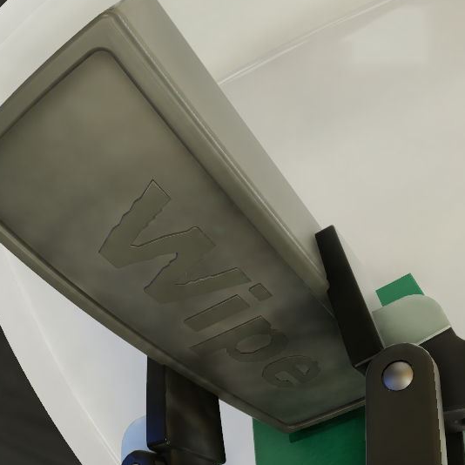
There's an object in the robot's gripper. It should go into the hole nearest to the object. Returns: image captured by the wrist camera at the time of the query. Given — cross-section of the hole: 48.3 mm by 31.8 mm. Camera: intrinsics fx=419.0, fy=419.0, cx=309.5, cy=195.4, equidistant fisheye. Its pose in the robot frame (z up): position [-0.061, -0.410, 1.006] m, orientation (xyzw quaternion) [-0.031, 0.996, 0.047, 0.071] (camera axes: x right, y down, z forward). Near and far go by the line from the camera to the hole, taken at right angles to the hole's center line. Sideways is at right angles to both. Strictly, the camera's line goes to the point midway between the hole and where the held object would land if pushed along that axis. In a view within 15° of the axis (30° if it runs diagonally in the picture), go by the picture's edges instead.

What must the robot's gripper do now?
Tilt the object's tail end 8 degrees right and 10 degrees farther from the camera, pivoting on its leading end. Roll it 4 degrees counterclockwise, as seen from its tail end. Then slide it straight in.
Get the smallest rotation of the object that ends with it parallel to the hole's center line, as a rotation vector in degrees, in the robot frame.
[11, 4, -4]
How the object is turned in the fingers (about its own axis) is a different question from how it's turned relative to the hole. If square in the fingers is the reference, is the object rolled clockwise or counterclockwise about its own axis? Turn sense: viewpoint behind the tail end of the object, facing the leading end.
Clockwise
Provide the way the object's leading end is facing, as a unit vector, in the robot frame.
[-0.43, 0.69, -0.58]
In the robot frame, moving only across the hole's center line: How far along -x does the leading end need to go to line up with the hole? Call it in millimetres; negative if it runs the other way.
0
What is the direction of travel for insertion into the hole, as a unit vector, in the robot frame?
[-0.42, 0.82, -0.40]
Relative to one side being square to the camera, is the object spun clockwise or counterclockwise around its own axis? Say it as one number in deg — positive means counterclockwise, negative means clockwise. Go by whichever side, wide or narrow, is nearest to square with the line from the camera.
-30
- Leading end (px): x=337, y=375
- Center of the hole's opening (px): x=345, y=383
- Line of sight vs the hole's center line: 41 degrees
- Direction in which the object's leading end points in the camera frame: [0.47, 0.67, 0.58]
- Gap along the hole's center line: 7 mm
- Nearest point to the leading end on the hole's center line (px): x=338, y=373
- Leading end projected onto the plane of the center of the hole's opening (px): x=344, y=385
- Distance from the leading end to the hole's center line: 1 mm
